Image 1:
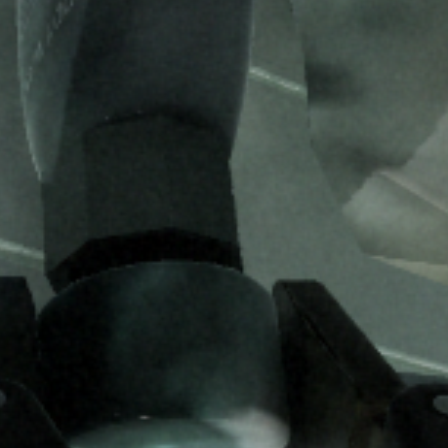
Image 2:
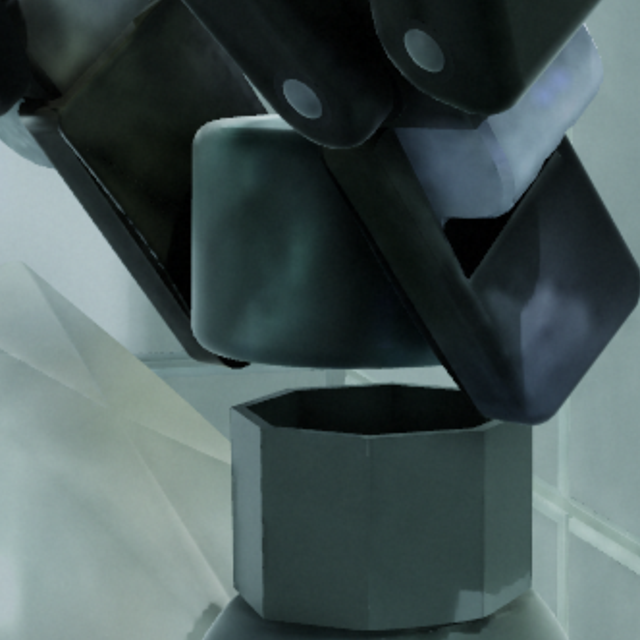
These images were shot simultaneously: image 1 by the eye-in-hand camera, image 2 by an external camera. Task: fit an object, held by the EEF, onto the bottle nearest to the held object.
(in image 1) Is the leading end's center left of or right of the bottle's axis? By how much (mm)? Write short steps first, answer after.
Leading end at (151, 311), bottle at (146, 279)
Gap along the axis ≈ 6.6 mm
Pushed straight on, it lands at (148, 274)
Its miss has a component of 1.8 px right
Scale that way ≈ 6.56 px/mm
Offset = 1.8 / 6.56 = 0.3 mm
=> right, 0.3 mm

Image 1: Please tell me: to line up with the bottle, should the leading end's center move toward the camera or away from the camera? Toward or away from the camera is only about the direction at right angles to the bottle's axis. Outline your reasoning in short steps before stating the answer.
Image 1: leading end at (151, 311), bottle at (146, 279)
Image 2: leading end at (369, 347), bottle at (380, 407)
Let g be the gap along the axis, d the offset away from image 1's camera, and s the offset to the right in image 1
s ≈ 0.3 mm
In image 1 it looks 5.1 mm out along the axis: 0.89 g + 0.47 d = 5.1
In image 2 it looks -1.1 mm across the axis (right is positive): 0.55 d - 0.83 s = -1.1
Solving: g = 6.5 mm, d = -1.5 mm
=> away

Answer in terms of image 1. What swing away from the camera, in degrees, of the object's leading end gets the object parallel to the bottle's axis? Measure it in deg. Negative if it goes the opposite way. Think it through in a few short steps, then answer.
Leading end at (151, 311)
20 mm back along its center line: (161, 434)
If it were straight, that would be at (161, 434)
The difference has a component of 0.8 px away from the camera
At about 2.25 px/mm, that's 0.8 / 2.25 = 0.4 mm
Its rear end leans asin(0.4 / 20) = 1° that way, so its leading end points toward the camera
=> 1

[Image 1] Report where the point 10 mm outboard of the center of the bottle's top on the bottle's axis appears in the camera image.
(151, 336)

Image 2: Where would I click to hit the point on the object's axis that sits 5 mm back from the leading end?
(369, 299)

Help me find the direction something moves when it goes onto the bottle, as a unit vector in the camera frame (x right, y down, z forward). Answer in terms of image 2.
[-0.01, 0.98, 0.18]

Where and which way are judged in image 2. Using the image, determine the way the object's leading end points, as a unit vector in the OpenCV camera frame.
[-0.02, 0.99, 0.17]

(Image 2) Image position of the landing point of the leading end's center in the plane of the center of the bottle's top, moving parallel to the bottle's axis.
(369, 409)

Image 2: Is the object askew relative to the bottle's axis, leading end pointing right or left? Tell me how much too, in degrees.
left, 1°

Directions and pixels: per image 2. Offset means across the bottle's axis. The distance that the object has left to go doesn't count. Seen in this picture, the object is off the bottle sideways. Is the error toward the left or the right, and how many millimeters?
Toward the left, 1.1 mm

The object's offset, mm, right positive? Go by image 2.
-1.1 mm
